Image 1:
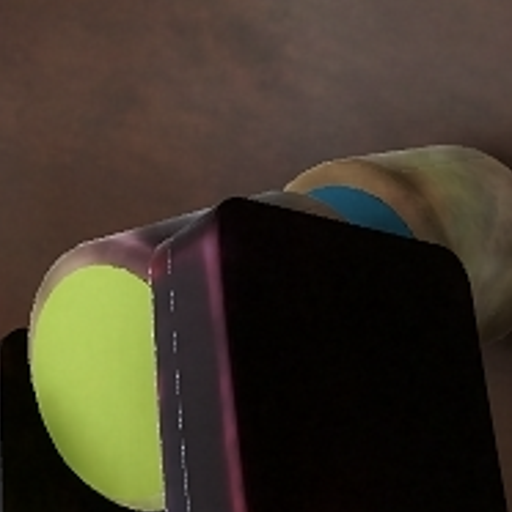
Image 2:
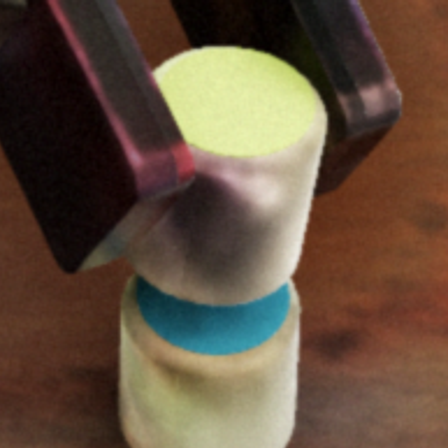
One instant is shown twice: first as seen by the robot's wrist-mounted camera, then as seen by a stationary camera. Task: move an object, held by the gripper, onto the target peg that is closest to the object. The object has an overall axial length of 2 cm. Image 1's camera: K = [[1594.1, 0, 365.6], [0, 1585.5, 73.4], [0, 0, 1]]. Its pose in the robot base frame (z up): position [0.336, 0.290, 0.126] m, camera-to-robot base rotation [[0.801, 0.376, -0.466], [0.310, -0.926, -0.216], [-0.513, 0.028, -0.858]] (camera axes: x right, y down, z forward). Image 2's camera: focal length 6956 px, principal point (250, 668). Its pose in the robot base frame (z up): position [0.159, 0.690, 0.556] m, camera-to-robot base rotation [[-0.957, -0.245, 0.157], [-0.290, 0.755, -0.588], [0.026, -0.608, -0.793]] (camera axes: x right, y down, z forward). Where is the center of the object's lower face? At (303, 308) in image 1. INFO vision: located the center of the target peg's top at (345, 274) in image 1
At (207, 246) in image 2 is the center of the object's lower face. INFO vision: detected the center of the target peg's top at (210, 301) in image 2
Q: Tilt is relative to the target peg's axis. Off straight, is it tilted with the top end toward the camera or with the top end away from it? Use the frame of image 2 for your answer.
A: Top away

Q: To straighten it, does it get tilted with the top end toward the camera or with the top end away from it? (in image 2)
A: Top toward

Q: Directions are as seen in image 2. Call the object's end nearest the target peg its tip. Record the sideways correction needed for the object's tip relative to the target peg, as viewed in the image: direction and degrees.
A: Right, 7°

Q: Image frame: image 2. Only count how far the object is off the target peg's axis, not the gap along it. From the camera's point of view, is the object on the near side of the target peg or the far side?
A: The far side.

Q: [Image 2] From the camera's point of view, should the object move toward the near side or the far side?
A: Toward the near side.

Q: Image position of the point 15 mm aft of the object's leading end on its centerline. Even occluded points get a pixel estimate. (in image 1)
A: (160, 362)

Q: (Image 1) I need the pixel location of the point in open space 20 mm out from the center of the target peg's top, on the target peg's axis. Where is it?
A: (191, 314)

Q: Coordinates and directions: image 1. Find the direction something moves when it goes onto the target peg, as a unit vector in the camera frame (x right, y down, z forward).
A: [0.51, -0.03, 0.86]

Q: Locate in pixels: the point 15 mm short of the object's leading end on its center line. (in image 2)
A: (229, 136)

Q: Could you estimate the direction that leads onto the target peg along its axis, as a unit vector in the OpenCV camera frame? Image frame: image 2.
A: [-0.03, 0.61, 0.79]

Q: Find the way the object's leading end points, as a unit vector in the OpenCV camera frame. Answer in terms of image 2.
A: [-0.15, 0.69, 0.71]

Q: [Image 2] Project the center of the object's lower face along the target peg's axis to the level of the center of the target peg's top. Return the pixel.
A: (206, 289)

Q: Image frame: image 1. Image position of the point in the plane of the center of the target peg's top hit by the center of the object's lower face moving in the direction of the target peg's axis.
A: (349, 295)
